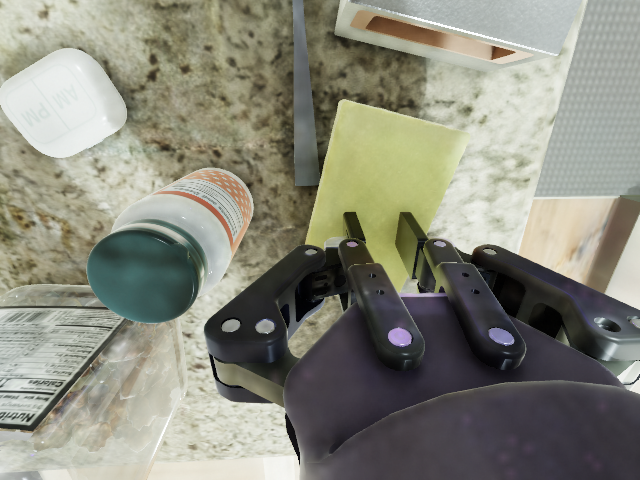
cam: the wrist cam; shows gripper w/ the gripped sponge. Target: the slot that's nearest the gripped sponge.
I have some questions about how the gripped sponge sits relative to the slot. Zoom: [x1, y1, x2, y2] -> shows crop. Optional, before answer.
[180, 0, 570, 390]
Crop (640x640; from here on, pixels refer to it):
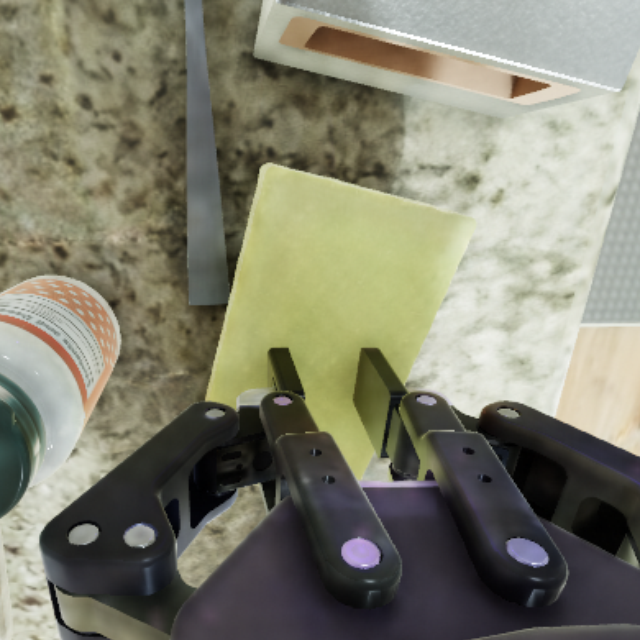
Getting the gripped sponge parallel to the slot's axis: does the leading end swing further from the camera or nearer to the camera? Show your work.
If it were straight, the gripped sponge would be seen about 87° from end-on
It's seen about 92° from end-on
Its tail end leans 92 - 87 = 5° further from the camera, so its leading end points nearer to the camera
Answer: further
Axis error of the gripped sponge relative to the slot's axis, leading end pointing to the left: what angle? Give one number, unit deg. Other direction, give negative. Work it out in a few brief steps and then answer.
Leading end at (369, 188)
50 mm back along its center line: (319, 334)
If it were straight, that would be at (327, 339)
The difference has a component of 9.2 px to the left
At about 2.83 px/mm, that's 9.2 / 2.83 = 3.3 mm
Its tail end leans asin(3.3 / 50) = 4° that way, so its leading end points to the right
Answer: -4
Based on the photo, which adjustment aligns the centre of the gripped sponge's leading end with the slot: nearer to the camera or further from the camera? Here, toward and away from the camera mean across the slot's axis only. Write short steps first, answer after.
Leading end at (369, 188), slot at (424, 65)
Gap along the axis ≈ 35.5 mm
Pushed straight in, it lands at (405, 57)
Its miss has a component of 5.2 px nearer to the camera
Scale that way ≈ 1.08 px/mm
Offset = 5.2 / 1.08 = 4.8 mm
Answer: further
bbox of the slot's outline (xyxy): [303, 24, 556, 99]
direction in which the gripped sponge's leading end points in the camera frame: [0.23, -0.86, -0.46]
